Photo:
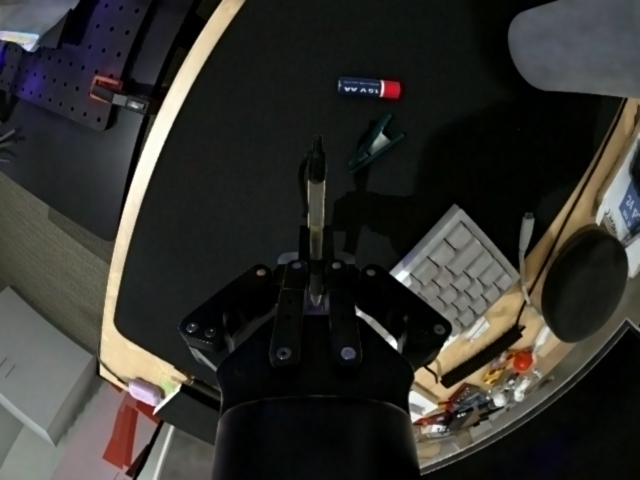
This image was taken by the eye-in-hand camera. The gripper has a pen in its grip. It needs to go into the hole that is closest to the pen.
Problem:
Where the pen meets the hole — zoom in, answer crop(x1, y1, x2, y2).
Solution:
crop(270, 260, 370, 360)
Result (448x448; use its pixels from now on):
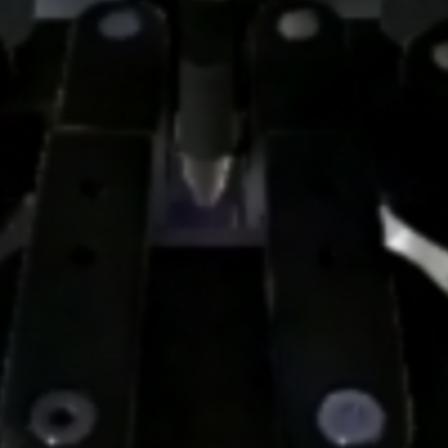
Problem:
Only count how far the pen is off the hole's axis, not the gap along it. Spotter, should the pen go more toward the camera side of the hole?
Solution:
Yes
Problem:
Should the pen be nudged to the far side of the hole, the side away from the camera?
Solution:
No
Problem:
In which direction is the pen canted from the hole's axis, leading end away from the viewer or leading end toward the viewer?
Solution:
Away
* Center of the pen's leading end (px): (205, 199)
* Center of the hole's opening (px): (188, 214)
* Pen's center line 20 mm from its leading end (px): (205, 129)
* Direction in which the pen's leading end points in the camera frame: [-0.01, 0.79, 0.62]
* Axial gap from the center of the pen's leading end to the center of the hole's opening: 1.5 mm
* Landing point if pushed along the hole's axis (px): (205, 206)
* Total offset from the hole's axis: 4.3 mm
